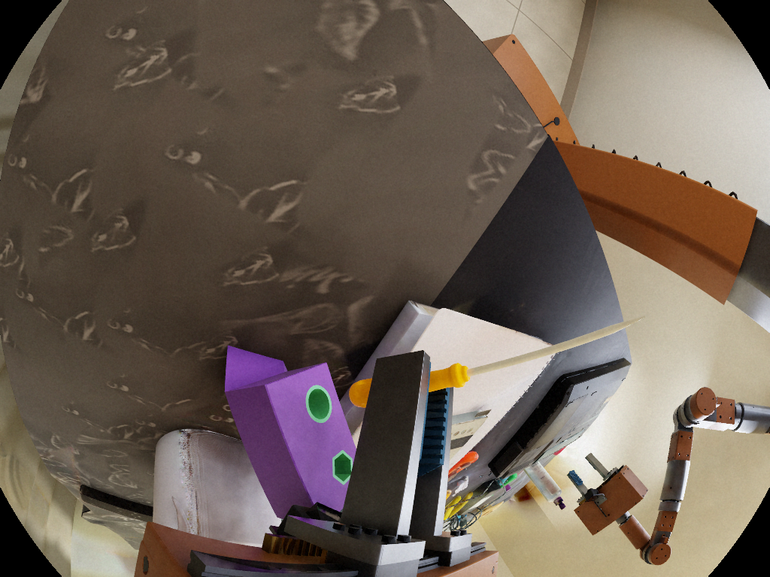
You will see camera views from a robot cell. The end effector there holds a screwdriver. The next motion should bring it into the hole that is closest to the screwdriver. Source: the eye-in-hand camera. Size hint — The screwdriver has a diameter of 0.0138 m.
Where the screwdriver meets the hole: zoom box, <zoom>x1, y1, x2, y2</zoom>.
<zoom>260, 350, 360, 450</zoom>
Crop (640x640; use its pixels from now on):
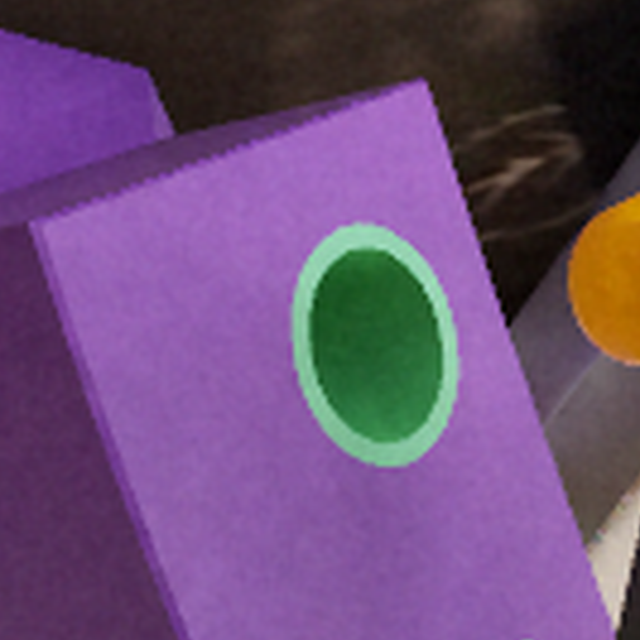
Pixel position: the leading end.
(599, 290)
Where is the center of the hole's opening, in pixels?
(378, 345)
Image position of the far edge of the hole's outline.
(441, 335)
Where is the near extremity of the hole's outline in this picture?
(310, 354)
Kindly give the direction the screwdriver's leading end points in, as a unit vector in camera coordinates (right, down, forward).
[-0.83, 0.32, 0.46]
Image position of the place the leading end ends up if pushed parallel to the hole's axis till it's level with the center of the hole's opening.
(344, 330)
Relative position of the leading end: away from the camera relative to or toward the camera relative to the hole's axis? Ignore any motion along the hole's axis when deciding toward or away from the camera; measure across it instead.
Toward
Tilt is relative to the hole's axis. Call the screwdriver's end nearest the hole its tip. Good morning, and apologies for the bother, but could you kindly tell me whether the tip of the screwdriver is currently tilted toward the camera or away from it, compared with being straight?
Away
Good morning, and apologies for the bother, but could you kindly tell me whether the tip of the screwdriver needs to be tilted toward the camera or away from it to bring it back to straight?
Toward
